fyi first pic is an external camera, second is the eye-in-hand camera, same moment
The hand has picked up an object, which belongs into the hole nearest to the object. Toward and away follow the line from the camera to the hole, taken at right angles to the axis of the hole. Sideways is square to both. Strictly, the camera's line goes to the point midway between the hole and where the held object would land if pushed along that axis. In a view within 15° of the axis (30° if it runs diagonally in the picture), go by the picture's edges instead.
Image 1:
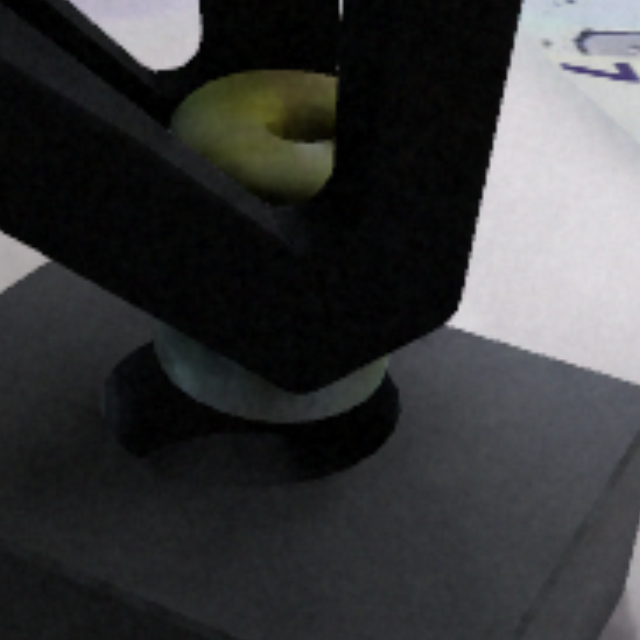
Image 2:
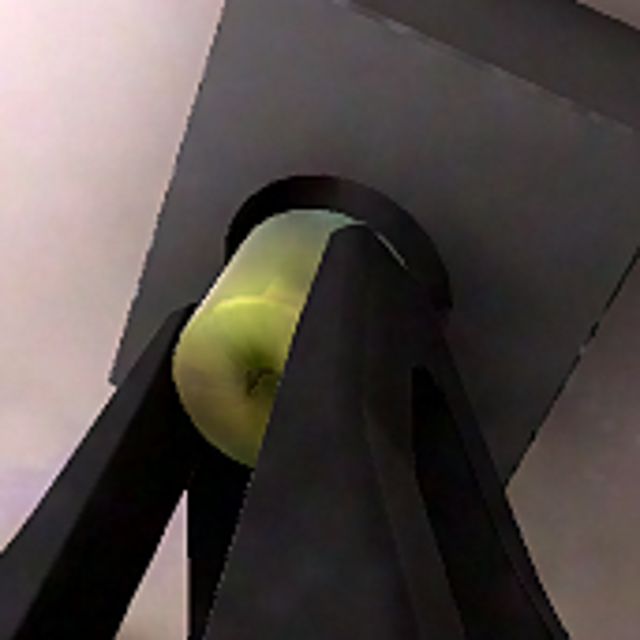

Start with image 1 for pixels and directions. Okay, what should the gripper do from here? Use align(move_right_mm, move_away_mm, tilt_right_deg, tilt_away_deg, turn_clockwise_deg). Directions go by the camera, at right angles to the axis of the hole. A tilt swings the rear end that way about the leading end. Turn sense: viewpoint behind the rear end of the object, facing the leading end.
align(-1.5, 0.7, -5, 5, 0)
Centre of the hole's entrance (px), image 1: [251, 397]
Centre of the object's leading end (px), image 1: [271, 347]
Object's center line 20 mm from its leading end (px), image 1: [305, 135]
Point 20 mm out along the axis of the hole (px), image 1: [262, 185]
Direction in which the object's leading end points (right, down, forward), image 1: [-0.13, 0.79, 0.59]
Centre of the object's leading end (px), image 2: [323, 293]
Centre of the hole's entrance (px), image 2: [335, 280]
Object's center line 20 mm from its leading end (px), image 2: [269, 384]
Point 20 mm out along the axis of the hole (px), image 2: [272, 379]
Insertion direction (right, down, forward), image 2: [0.37, -0.51, 0.77]
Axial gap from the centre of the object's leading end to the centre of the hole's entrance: 6 mm
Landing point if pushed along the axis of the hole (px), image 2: [339, 268]
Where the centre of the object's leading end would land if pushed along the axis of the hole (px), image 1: [268, 402]
